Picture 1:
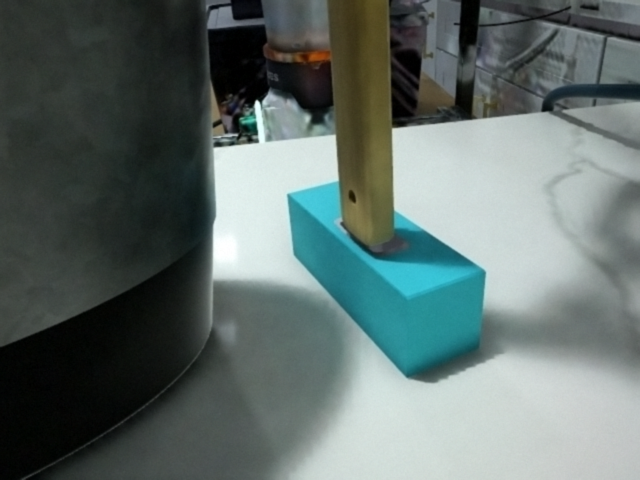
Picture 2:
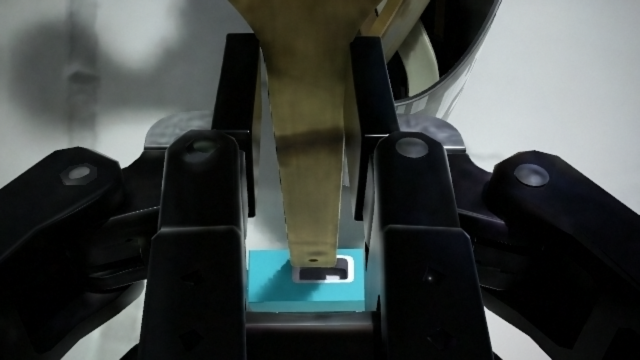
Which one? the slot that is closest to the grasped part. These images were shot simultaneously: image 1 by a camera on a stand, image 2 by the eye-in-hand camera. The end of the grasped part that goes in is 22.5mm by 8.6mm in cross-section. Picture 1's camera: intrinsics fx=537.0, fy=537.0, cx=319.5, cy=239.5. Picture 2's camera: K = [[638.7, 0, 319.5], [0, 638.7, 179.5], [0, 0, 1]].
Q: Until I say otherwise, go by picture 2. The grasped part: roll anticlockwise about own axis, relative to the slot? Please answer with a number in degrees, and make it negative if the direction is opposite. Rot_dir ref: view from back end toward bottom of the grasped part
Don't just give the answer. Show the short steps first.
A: Across its bottom, its midline runs from [294, 259] to [332, 260]
Matched to the slot, that would run from [294, 260] to [332, 259]
So it's rolled about 1° clockwise
Answer: -1
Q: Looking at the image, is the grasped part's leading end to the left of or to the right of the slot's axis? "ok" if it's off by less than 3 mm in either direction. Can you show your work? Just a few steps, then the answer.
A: Bottom at [313, 259], slot at [322, 268]
Gap along the axis ≈ 2.5 mm
Pushed straight in, it lands at [313, 261]
Its miss has a component of 9.3 px to the left
Scale that way ≈ 1.99 px/mm
Offset = 9.3 / 1.99 = 4.7 mm
Answer: Left
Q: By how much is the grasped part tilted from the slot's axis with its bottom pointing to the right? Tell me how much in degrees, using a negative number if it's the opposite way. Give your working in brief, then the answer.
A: Bottom at [313, 259]
50 mm back along its center line: [312, 229]
If it were straight, that would be at [311, 230]
The difference has a component of 1.4 px to the right
At about 2.34 px/mm, that's 1.4 / 2.34 = 0.6 mm
Its back end leans asin(0.6 / 50) = 1° that way, so its bottom points to the left
Answer: -1
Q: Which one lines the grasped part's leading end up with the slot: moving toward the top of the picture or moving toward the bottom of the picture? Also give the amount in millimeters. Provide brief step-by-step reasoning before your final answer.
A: Bottom at [313, 259], slot at [322, 268]
Gap along the axis ≈ 2.5 mm
Pushed straight in, it lands at [313, 261]
Its miss has a component of 7.5 px toward the top of the picture
Scale that way ≈ 1.95 px/mm
Offset = 7.5 / 1.95 = 3.8 mm
Answer: Down, 3.8 mm
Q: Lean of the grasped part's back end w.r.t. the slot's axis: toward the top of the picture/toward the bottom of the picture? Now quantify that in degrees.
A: Up, 1°
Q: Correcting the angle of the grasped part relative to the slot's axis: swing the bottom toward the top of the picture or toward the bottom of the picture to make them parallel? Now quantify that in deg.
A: Up, 1°
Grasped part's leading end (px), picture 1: [366, 234]
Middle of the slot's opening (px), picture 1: [369, 233]
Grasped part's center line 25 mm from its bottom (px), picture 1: [361, 160]
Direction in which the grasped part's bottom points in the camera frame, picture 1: [0.09, 0.88, 0.47]
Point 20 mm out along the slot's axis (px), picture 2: [322, 258]
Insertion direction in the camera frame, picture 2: [0.01, 0.37, 0.93]
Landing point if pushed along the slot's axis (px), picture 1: [366, 241]
